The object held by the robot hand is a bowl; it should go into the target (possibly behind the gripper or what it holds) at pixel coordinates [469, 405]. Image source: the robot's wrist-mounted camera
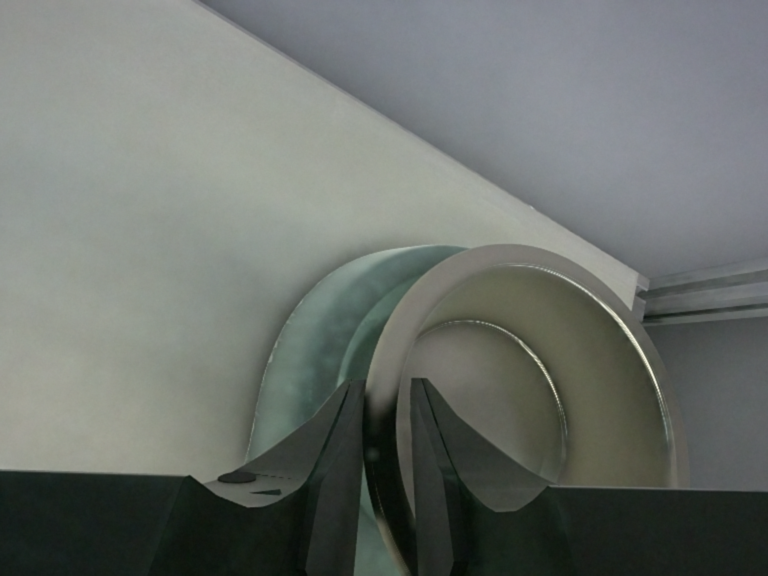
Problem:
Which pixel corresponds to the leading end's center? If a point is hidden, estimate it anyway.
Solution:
(477, 427)
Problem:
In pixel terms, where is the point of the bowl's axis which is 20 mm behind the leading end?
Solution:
(507, 427)
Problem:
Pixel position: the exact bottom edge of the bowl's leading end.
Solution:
(470, 556)
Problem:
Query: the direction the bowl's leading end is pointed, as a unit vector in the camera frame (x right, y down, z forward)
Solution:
[-0.38, 0.28, 0.88]
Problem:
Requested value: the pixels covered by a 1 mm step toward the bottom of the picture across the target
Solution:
2.3
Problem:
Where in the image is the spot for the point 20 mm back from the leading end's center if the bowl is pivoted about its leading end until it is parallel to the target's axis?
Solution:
(508, 434)
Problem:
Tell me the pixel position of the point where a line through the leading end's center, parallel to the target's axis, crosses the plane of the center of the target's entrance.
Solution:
(467, 425)
